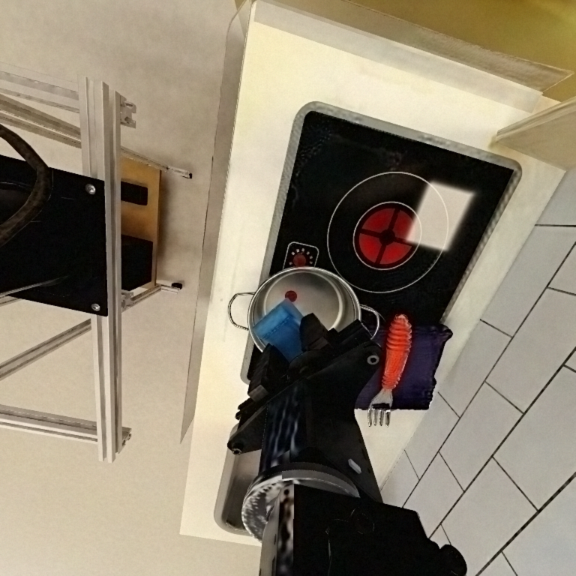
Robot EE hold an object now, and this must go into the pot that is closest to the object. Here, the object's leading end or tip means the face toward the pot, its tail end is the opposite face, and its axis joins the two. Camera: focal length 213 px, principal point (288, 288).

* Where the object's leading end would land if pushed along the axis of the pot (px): (297, 328)
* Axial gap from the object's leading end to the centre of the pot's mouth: 12.4 mm
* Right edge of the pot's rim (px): (359, 317)
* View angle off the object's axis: 21.6°
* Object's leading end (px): (298, 335)
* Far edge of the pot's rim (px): (308, 367)
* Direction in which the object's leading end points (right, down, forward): [0.16, -0.14, 0.98]
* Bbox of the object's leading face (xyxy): [261, 296, 336, 373]
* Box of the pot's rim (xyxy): [250, 269, 358, 367]
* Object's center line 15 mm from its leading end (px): (295, 342)

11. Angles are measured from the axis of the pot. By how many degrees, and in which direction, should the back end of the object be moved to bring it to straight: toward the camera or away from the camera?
11.1°, away from the camera
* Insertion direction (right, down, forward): [0.01, -0.31, 0.95]

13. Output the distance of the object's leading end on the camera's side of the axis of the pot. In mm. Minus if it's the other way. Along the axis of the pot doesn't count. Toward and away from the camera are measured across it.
-5.9

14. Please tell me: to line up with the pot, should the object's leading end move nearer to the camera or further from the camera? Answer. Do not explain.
Nearer

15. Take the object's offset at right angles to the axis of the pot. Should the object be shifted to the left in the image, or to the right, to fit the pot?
It should be shifted to the right.

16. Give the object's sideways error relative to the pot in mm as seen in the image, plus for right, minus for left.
-6.2 mm
